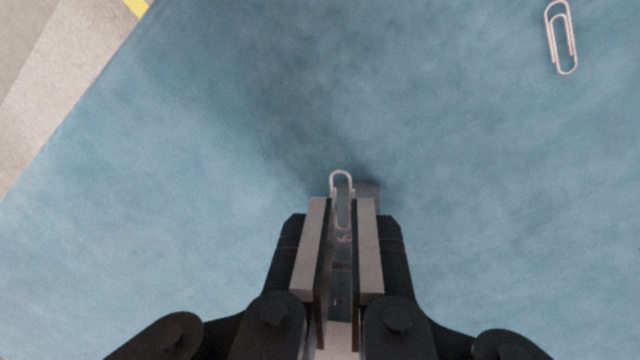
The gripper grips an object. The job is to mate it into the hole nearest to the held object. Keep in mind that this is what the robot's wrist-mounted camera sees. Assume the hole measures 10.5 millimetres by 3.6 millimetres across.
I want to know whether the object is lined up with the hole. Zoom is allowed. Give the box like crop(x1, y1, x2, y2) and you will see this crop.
crop(270, 160, 400, 290)
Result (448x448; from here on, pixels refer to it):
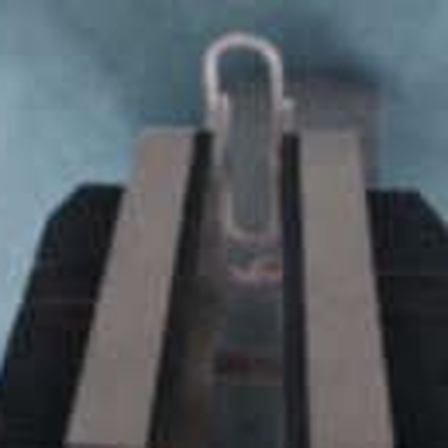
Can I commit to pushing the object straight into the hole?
No. Roll the object 4 deg counterclockwise, as seen from its tail end. Then slide it straight in.
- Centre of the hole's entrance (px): [253, 366]
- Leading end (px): [251, 282]
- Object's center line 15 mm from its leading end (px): [248, 159]
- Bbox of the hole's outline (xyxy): [202, 351, 305, 381]
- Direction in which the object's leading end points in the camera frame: [0.05, 0.86, 0.51]
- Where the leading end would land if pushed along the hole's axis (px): [254, 361]
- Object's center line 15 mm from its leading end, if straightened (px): [246, 156]
